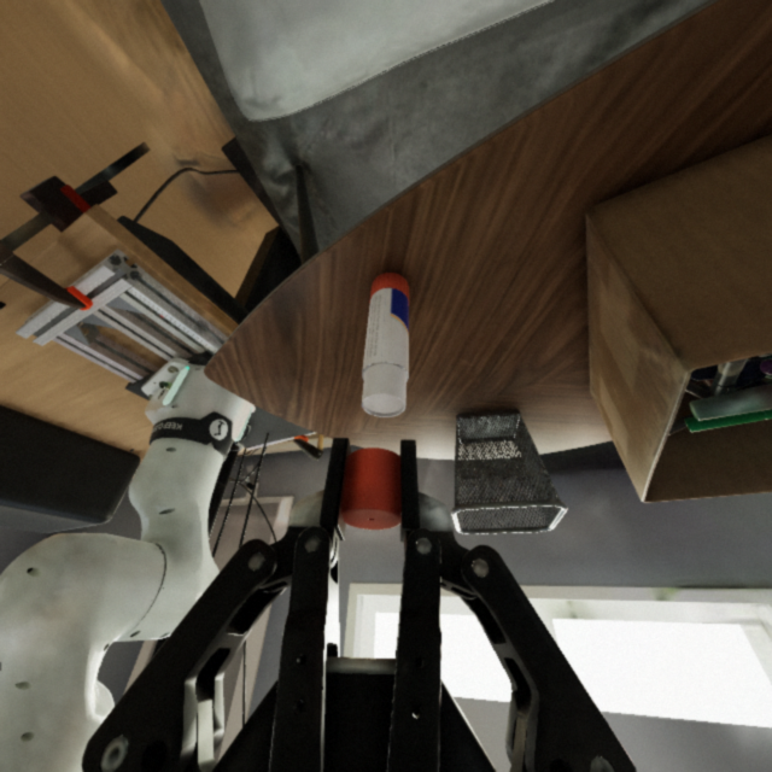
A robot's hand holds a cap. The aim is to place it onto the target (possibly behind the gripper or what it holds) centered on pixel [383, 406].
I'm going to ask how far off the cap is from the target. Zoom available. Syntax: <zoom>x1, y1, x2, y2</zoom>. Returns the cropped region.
<zoom>310, 370, 490, 550</zoom>
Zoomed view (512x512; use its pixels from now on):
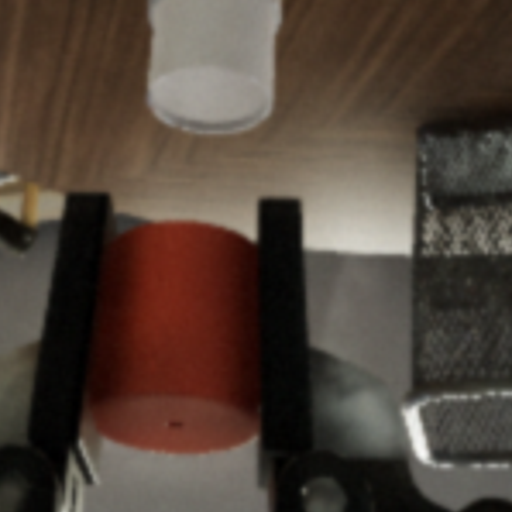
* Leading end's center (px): (186, 262)
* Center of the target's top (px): (209, 102)
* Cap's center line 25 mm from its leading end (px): (175, 419)
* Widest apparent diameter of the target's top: 127 px
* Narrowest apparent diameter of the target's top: 66 px
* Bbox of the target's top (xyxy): [146, 67, 272, 133]
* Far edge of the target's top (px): (207, 134)
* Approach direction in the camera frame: [0.04, -0.81, 0.58]
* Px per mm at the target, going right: 5.5
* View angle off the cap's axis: 61.4°
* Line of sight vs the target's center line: 58.2°
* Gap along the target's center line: 0.030 m
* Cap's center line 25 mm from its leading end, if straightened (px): (175, 425)
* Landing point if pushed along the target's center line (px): (196, 106)
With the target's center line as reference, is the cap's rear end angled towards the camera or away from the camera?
Towards
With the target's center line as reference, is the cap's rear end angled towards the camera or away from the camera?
Towards
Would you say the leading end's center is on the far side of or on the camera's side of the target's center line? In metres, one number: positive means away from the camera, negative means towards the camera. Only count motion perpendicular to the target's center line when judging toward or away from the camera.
0.002
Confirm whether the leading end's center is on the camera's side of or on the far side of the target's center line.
Far side
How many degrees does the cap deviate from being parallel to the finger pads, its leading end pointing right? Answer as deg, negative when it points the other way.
0.9
